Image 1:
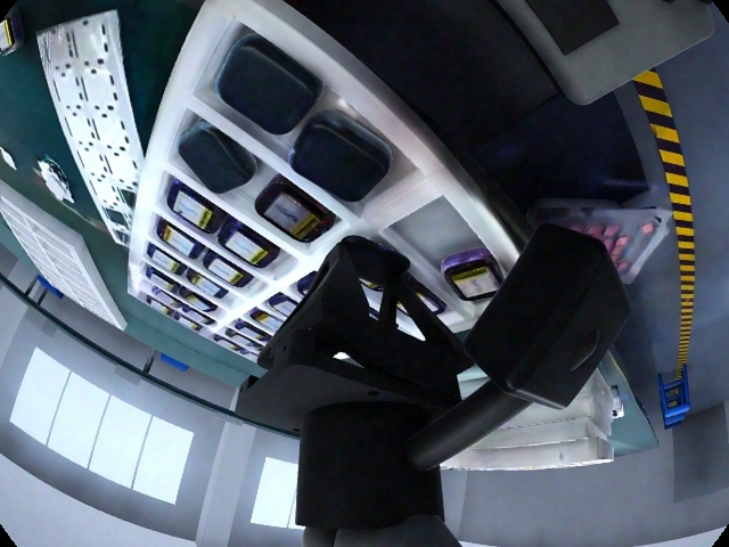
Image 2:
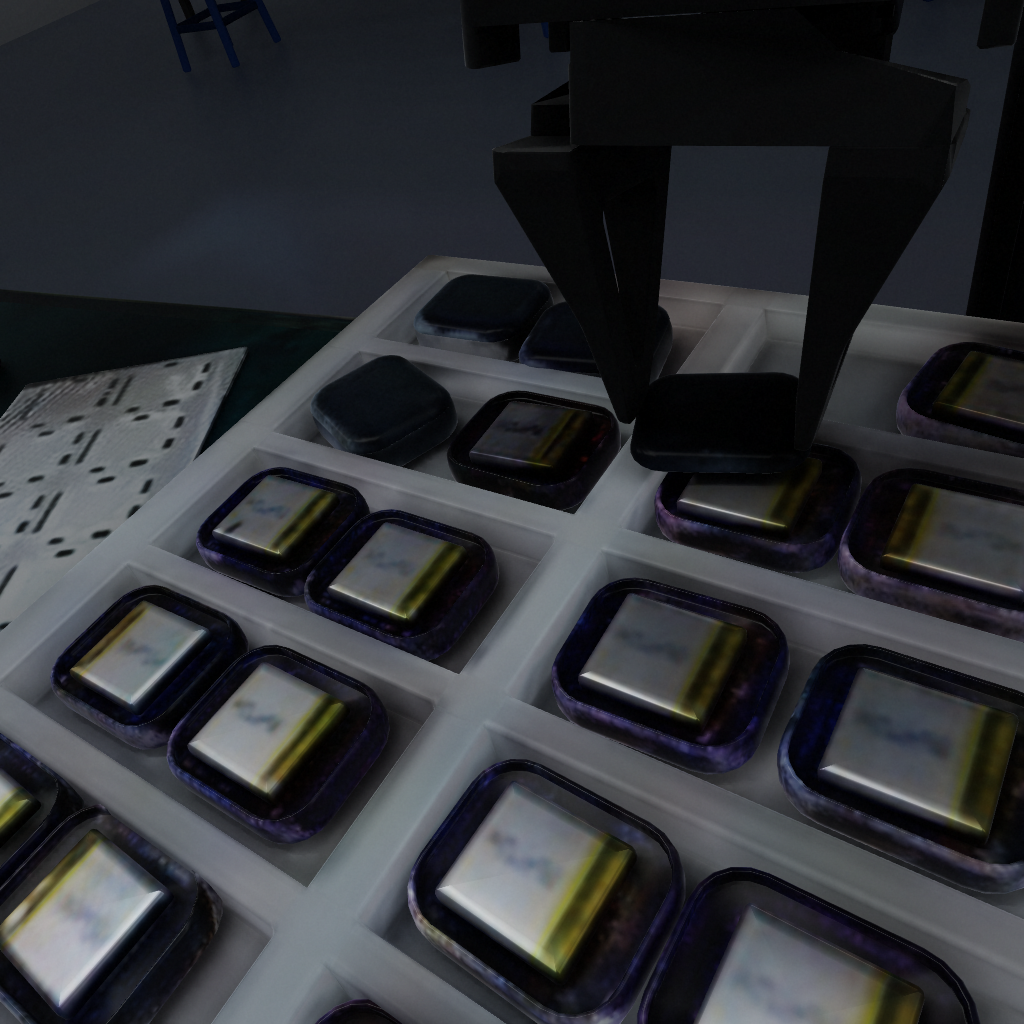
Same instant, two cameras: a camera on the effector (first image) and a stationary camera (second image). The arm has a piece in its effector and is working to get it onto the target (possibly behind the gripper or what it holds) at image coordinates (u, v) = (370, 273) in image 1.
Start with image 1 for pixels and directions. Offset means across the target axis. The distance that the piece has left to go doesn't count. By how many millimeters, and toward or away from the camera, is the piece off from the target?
19 mm toward the camera.

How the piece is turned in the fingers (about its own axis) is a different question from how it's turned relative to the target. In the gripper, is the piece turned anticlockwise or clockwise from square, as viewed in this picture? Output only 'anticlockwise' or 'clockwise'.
anticlockwise

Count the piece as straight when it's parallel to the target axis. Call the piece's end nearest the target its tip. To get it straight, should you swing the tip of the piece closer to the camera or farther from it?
farther

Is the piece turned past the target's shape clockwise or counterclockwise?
counterclockwise
